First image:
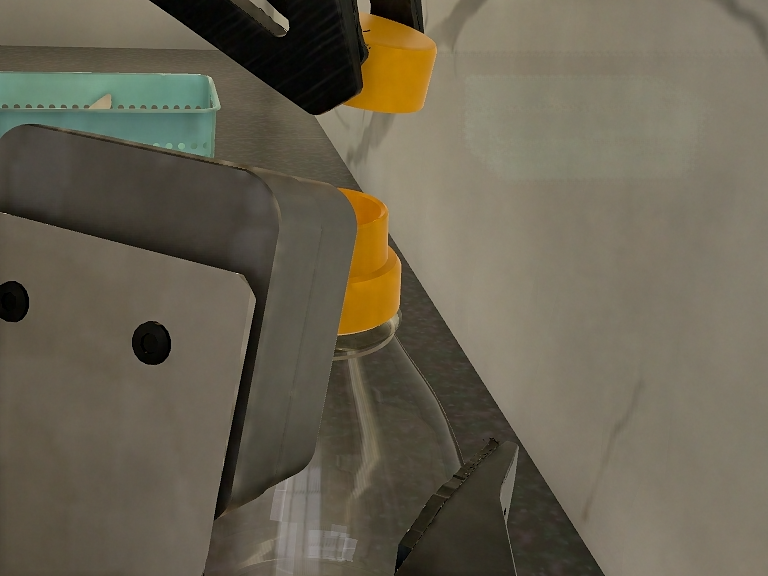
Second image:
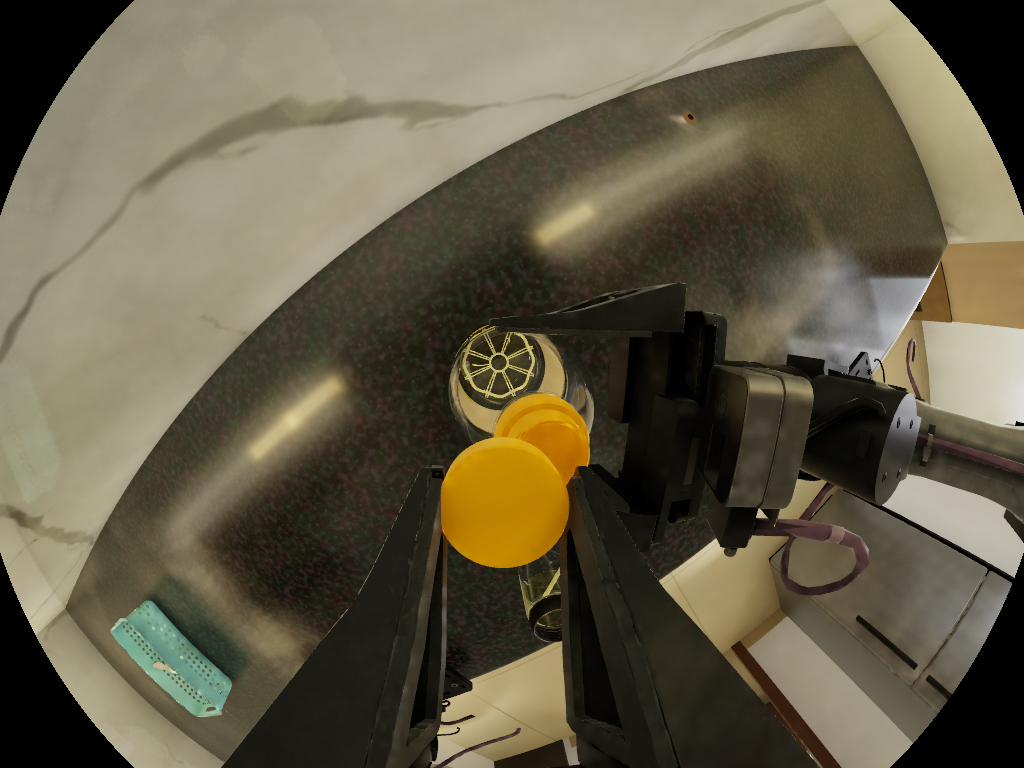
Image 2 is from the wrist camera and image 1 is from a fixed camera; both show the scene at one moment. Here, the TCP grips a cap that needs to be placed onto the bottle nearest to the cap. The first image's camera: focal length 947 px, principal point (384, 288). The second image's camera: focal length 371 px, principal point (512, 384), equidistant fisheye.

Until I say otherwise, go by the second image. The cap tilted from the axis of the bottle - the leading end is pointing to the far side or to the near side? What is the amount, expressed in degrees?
far side, 10.3°
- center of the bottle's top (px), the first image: (325, 206)
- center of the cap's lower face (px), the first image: (353, 88)
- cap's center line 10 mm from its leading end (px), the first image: (365, 40)
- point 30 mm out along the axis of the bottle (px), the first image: (331, 51)
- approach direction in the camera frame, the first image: [-0.06, 0.91, 0.42]
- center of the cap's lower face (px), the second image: (502, 495)
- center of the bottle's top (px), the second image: (550, 458)
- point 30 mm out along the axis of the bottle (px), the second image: (576, 504)
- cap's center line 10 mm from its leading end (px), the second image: (503, 507)
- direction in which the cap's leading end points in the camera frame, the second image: [-0.06, 0.02, 1.00]
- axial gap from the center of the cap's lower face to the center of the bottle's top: 19.9 mm
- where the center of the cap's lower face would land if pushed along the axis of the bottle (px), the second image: (497, 465)
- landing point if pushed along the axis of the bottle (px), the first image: (349, 182)
